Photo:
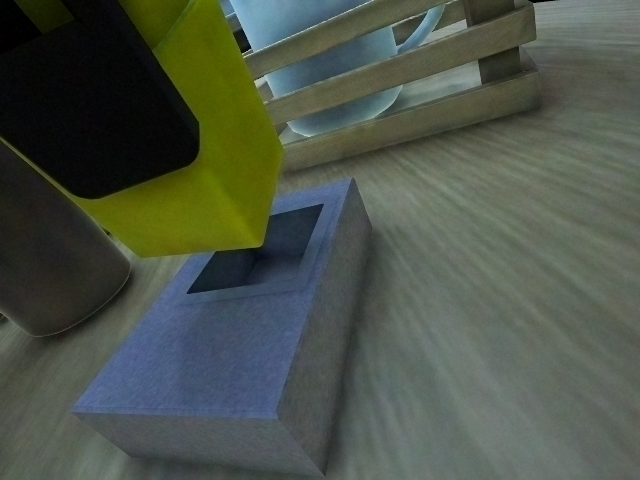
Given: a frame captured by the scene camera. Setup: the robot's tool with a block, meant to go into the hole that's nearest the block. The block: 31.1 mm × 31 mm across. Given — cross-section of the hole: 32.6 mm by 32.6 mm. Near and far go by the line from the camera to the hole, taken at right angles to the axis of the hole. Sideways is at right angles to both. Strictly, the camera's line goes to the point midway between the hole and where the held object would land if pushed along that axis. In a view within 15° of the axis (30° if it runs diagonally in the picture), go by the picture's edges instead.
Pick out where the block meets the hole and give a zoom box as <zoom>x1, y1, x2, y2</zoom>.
<zoom>110, 100, 390, 380</zoom>
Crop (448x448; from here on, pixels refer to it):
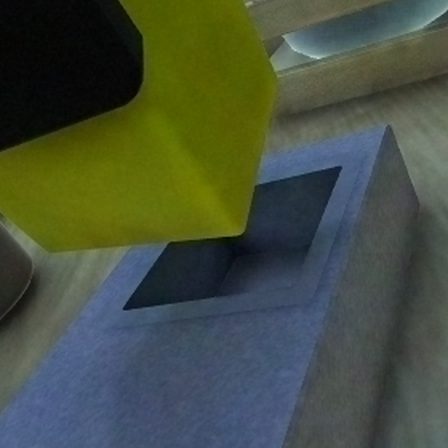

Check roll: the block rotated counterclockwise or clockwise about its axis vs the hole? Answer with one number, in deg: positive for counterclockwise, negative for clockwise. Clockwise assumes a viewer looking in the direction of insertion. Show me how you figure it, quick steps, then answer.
Across its leading end, its midline runs from (82, 171) to (263, 147)
Matched to the hole, that would run from (83, 168) to (262, 150)
So it's rolled about 2° counterclockwise
Answer: 2

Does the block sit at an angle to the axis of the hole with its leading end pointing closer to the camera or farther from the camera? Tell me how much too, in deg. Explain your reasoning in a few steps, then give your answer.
If it were straight, the block would be seen about 72° from end-on
It's seen about 54° from end-on
Its tail end leans 72 - 54 = 18° closer to the camera, so its leading end points farther from the camera
Answer: 18° farther

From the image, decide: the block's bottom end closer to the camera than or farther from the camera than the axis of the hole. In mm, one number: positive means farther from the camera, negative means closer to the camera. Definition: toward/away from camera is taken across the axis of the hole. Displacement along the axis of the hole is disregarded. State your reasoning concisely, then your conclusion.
Leading end at (168, 160), hole at (238, 233)
Gap along the axis ≈ 18.7 mm
Pushed straight in, it lands at (225, 253)
Its miss has a component of 10.4 px closer to the camera
Scale that way ≈ 2.7 px/mm
Offset = 10.4 / 2.7 = 3.9 mm
Answer: -3.9
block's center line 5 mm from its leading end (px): (151, 136)
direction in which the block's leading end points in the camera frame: [0.27, 0.59, 0.76]
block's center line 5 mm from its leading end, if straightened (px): (151, 131)
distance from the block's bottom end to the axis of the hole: 5.2 mm
